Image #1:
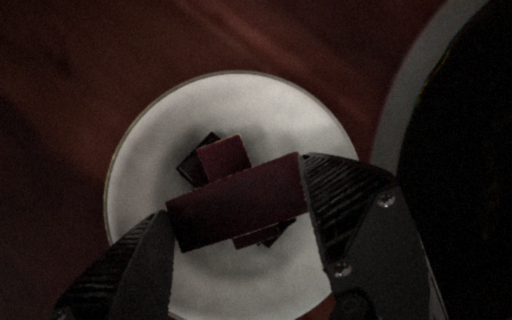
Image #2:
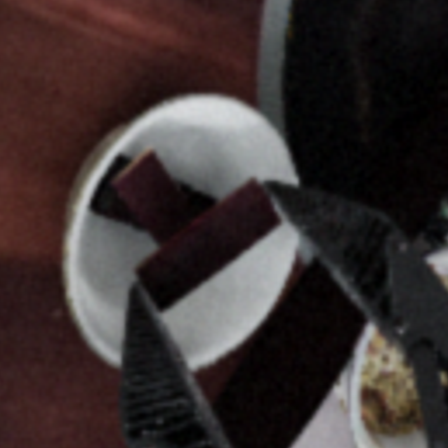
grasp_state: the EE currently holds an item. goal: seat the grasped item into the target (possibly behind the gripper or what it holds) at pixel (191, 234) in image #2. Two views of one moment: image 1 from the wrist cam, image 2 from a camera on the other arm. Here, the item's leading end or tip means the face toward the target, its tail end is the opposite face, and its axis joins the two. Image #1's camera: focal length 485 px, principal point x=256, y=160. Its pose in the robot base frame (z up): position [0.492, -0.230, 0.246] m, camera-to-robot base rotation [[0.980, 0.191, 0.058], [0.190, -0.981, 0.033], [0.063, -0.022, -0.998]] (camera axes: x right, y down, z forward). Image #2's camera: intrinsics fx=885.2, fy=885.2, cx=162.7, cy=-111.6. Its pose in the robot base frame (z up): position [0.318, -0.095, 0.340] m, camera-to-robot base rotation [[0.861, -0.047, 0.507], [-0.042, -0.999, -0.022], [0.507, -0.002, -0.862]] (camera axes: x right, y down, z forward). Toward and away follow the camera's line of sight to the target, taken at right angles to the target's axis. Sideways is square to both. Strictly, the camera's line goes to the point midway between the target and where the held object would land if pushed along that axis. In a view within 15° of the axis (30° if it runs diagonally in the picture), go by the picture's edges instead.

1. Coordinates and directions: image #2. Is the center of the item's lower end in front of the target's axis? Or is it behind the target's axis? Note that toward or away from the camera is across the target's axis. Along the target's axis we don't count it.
Behind
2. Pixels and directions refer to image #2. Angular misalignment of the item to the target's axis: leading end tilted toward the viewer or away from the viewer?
Away
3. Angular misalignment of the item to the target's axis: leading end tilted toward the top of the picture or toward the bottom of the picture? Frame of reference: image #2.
Up
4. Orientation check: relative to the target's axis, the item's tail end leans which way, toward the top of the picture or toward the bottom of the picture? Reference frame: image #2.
Down
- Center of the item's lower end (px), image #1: x=239, y=204
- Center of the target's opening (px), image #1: x=236, y=201
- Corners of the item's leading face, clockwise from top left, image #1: x=164, y=200, x=298, y=150, x=319, y=208, x=184, y=254
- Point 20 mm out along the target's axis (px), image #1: x=238, y=204
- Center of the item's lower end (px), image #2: x=207, y=243
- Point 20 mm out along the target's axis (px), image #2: x=219, y=252
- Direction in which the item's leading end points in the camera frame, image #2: [-0.29, -0.14, 0.95]
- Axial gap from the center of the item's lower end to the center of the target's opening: 10.5 mm
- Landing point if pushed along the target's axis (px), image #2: x=193, y=234
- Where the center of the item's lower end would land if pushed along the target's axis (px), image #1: x=238, y=202
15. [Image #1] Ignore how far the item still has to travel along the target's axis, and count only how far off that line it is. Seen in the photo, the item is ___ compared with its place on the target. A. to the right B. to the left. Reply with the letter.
A
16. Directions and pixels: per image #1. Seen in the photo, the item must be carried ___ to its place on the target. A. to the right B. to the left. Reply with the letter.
B
